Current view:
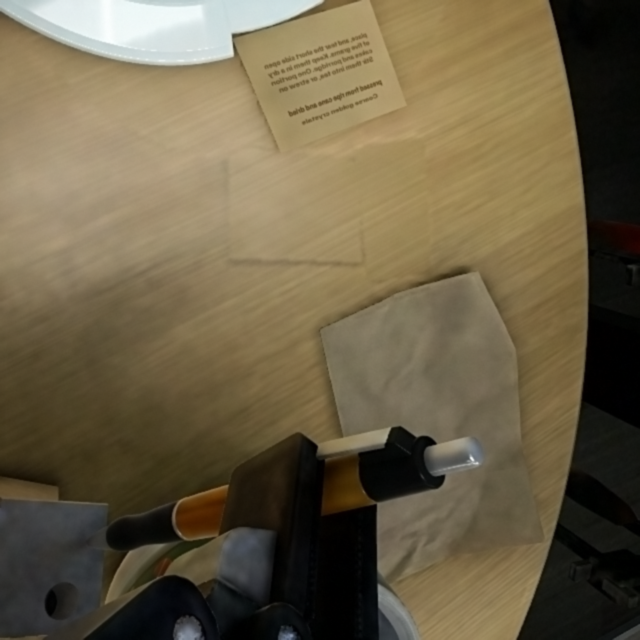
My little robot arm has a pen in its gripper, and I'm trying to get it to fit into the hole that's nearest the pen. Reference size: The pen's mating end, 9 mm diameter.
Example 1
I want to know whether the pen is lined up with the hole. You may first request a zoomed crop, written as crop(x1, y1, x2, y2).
crop(0, 390, 250, 640)
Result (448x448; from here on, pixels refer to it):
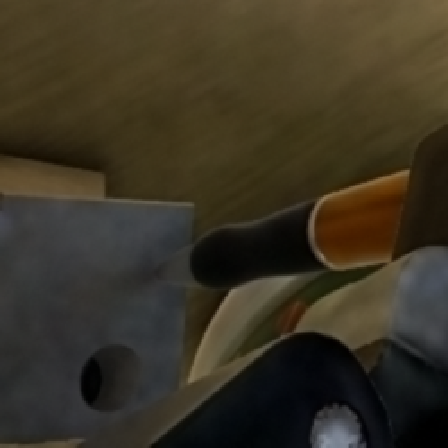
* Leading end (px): [160, 272]
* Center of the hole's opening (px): [112, 377]
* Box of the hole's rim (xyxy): [80, 344, 142, 412]
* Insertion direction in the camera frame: [-0.67, 0.36, 0.65]
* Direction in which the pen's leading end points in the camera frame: [-0.74, 0.34, 0.59]
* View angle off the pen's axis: 29°
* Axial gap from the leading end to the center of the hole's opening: 1.0 mm
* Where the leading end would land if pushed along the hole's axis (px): [157, 273]
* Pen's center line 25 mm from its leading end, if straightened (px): [226, 254]
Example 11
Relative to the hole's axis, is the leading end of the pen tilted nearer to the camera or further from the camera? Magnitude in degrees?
Nearer, 5°
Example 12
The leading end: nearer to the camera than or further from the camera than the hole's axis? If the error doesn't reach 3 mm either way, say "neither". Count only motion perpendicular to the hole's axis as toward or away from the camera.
Further
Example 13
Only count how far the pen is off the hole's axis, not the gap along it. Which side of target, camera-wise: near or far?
Far.
